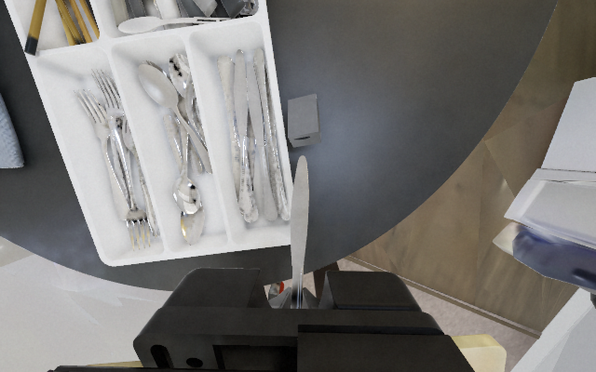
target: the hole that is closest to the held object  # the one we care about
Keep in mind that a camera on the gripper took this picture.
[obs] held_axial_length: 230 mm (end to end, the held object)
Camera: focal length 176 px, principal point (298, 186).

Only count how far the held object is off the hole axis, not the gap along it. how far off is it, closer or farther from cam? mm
farther, 5.6 mm
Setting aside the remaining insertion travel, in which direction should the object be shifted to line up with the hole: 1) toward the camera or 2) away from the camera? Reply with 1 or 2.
1
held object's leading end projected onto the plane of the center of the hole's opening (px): (301, 141)
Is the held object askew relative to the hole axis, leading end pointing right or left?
right
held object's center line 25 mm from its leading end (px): (301, 176)
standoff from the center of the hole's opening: 18.8 mm
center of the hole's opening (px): (302, 138)
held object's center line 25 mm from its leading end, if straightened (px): (302, 176)
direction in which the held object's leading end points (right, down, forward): [0.04, -0.93, 0.37]
